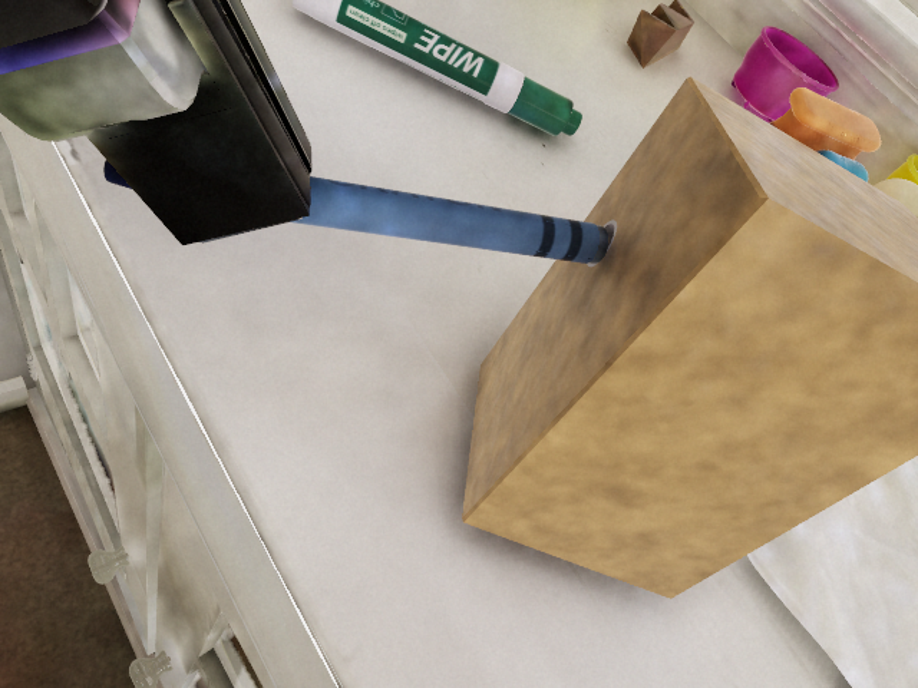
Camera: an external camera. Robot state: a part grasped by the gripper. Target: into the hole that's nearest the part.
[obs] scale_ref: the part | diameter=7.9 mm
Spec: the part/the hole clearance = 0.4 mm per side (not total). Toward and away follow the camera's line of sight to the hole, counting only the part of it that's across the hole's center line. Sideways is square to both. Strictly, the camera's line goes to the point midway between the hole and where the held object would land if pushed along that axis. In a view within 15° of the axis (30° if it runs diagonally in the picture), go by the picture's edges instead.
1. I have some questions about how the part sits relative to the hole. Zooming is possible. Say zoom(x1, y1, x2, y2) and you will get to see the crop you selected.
zoom(490, 150, 690, 350)
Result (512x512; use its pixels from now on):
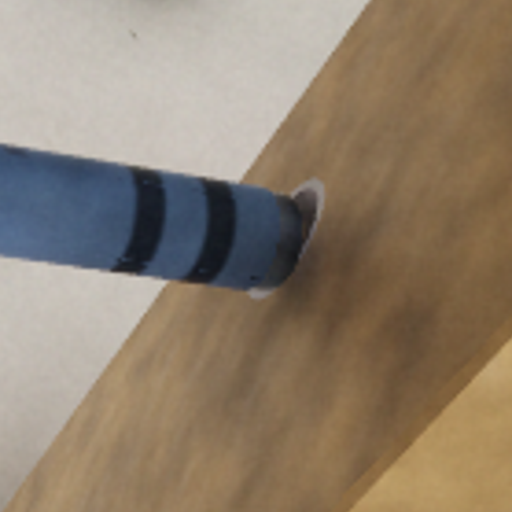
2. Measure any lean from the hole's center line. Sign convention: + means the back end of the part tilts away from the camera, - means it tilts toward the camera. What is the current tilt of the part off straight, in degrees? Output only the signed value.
-12
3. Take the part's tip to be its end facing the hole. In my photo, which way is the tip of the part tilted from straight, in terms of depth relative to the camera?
Away from the camera
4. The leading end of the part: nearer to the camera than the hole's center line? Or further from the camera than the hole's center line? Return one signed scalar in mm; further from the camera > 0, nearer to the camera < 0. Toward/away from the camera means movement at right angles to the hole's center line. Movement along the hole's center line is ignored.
-4
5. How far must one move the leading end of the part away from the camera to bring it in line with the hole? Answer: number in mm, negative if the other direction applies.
4
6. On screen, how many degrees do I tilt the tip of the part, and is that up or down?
15°, down
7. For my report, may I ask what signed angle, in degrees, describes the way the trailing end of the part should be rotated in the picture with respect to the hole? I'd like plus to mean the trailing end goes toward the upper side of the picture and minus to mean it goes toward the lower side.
+15°
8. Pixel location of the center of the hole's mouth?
(284, 239)
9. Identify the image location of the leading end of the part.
(280, 243)
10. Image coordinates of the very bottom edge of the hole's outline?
(257, 289)
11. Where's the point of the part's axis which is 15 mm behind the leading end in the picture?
(103, 216)
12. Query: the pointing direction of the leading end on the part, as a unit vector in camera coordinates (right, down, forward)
[0.94, 0.08, 0.32]
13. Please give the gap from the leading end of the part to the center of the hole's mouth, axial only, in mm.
2 mm
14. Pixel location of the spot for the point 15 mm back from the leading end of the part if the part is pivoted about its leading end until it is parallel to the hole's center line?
(110, 157)
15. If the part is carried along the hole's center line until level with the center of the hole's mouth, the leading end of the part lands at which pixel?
(299, 252)
